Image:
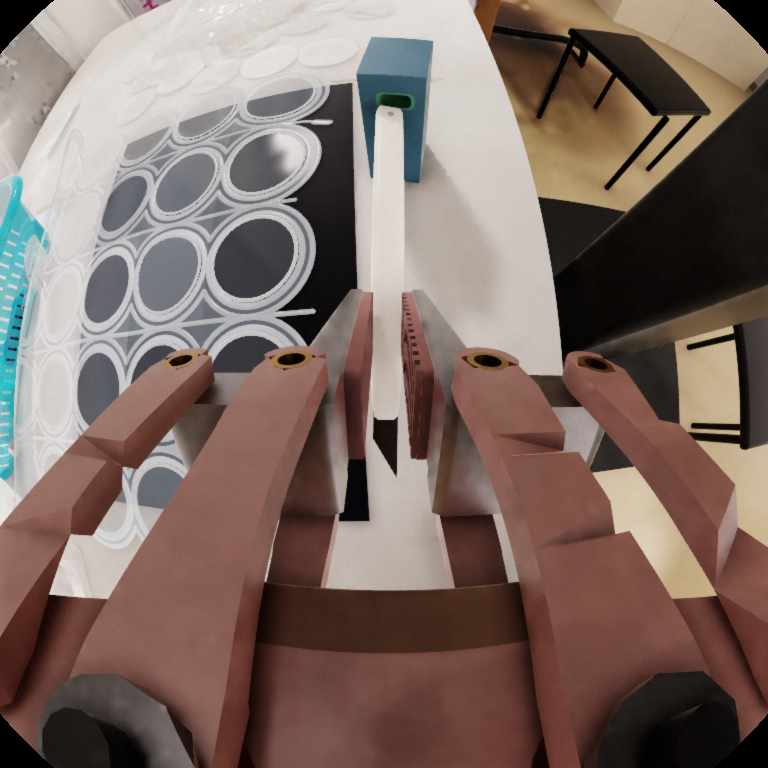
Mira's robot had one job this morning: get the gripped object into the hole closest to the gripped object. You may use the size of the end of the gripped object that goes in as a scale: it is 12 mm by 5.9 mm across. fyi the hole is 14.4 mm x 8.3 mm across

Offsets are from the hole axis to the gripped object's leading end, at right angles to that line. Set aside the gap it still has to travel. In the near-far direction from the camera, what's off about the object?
It's too far from the camera.
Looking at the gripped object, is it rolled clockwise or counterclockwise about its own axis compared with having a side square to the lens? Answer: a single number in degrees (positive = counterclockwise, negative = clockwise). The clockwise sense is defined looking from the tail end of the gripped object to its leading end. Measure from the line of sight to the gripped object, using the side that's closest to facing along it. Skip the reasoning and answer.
-13
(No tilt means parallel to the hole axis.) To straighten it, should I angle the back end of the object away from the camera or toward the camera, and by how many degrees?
Away from the camera, 3 degrees
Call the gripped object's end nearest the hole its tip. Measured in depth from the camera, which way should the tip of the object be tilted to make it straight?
Toward the camera
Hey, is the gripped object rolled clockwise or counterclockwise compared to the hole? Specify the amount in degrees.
Clockwise, 15°
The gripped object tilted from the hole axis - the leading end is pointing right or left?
Left
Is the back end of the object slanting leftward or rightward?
It slants rightward.
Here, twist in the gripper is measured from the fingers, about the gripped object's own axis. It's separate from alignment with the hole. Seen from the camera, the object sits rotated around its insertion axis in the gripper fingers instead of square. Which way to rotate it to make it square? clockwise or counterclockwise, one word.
counterclockwise
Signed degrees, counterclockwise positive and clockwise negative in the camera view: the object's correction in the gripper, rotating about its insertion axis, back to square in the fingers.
13°
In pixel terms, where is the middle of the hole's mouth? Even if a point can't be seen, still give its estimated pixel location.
(395, 101)
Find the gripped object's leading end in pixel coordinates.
(389, 109)
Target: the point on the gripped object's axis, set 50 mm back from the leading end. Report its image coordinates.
(388, 188)
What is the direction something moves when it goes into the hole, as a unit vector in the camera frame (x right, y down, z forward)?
[0.16, -0.99, 0.06]
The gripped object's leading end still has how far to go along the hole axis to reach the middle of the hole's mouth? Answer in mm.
3 mm
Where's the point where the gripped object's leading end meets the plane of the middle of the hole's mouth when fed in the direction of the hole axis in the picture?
(390, 104)
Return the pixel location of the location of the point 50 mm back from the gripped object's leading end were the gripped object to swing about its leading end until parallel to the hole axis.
(370, 189)
